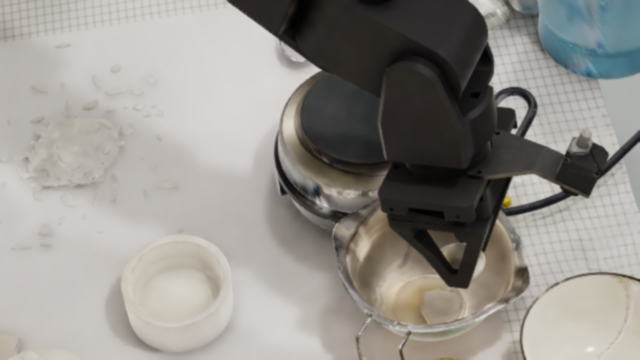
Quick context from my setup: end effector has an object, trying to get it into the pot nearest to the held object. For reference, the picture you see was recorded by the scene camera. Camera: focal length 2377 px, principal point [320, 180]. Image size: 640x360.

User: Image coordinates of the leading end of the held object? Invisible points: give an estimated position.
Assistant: [459, 266]
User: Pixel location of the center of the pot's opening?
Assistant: [430, 256]
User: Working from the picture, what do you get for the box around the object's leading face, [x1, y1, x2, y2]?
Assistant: [434, 249, 484, 283]
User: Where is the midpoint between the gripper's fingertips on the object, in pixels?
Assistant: [467, 268]
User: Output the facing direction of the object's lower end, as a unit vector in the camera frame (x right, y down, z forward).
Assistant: [0.12, 0.76, 0.64]
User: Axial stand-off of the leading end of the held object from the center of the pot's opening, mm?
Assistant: 3.9 mm
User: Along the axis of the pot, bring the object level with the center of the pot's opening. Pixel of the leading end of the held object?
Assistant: [459, 269]
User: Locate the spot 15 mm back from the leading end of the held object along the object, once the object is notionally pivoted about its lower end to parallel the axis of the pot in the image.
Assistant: [459, 252]
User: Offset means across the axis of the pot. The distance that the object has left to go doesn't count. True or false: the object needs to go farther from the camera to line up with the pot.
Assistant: True
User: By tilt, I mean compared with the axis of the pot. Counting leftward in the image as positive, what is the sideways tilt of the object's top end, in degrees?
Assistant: 4°
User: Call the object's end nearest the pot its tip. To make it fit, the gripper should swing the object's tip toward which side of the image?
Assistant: Left
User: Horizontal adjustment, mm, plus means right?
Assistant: -19.6 mm
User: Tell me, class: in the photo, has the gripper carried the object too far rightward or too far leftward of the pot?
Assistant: It has carried it too far rightward.
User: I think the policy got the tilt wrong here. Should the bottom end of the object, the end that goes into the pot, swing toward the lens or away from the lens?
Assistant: away
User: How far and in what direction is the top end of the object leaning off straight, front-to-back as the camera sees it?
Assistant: 10° away from the camera
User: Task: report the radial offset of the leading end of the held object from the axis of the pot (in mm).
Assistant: 22.8 mm
